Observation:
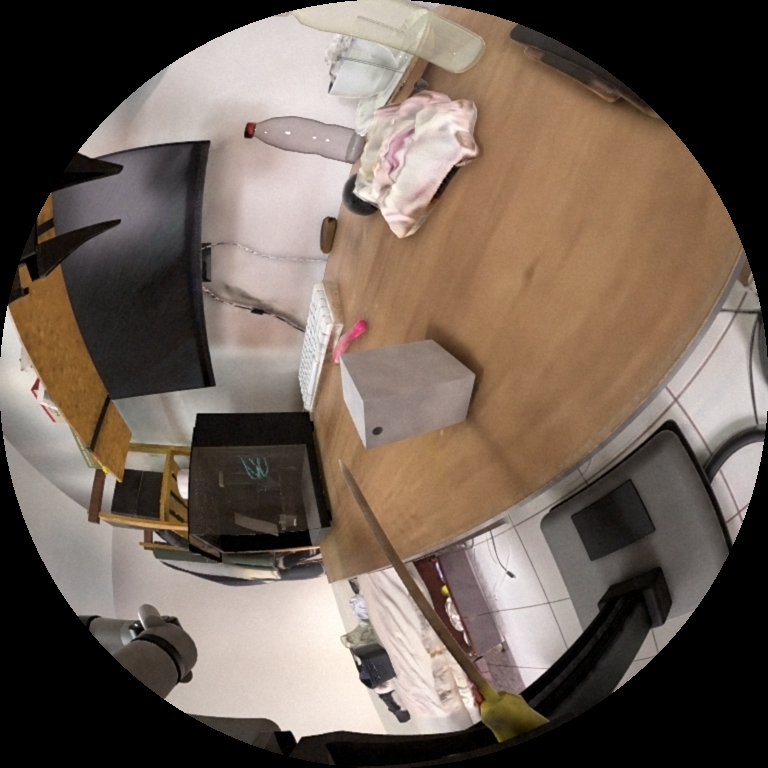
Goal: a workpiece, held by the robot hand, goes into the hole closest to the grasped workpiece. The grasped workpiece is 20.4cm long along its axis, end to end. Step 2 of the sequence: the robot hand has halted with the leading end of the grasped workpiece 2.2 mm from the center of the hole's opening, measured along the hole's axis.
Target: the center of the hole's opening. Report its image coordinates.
(377, 431)

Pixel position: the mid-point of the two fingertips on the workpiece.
(556, 721)

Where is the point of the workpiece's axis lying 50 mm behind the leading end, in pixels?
(389, 550)

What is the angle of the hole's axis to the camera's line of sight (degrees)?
47.1 degrees

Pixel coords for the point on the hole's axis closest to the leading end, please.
(379, 434)

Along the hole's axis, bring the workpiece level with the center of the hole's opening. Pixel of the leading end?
(339, 456)

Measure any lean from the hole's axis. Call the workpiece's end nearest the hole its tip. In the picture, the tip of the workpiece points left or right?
left

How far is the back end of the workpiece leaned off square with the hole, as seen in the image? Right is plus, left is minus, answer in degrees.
5.9°

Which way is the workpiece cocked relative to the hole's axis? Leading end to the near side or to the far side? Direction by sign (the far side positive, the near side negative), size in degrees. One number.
-5.8

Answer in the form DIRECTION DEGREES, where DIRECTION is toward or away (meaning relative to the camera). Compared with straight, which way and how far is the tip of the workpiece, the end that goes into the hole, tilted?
toward 5.8

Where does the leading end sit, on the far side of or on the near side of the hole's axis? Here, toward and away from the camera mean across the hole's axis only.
far side
